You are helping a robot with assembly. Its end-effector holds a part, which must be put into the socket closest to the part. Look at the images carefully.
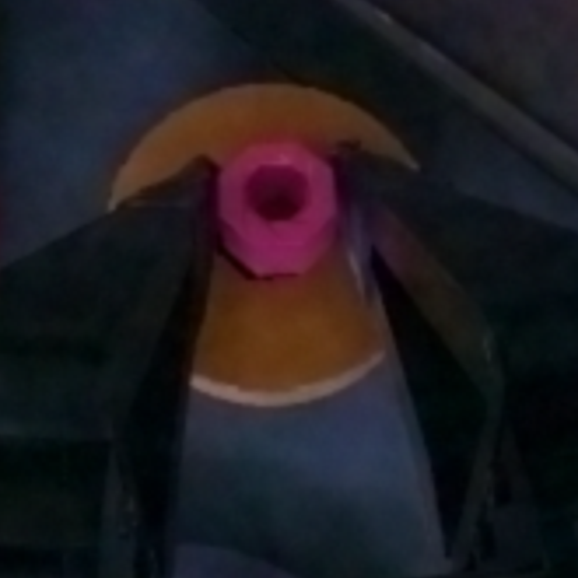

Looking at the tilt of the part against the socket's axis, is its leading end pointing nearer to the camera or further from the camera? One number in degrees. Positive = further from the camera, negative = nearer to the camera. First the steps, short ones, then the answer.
If it were straight, the part would be seen about 21° from end-on
It's seen about 26° from end-on
Its tail end leans 26 - 21 = 5° further from the camera, so its leading end points nearer to the camera
Answer: -5
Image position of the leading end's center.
x=278, y=225
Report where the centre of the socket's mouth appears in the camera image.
x=268, y=226
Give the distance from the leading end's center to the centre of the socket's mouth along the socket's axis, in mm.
3.2 mm
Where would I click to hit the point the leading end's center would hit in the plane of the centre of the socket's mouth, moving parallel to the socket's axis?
x=278, y=231
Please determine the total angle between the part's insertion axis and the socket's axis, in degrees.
5 deg
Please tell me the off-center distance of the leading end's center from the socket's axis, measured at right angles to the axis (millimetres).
2.1 mm
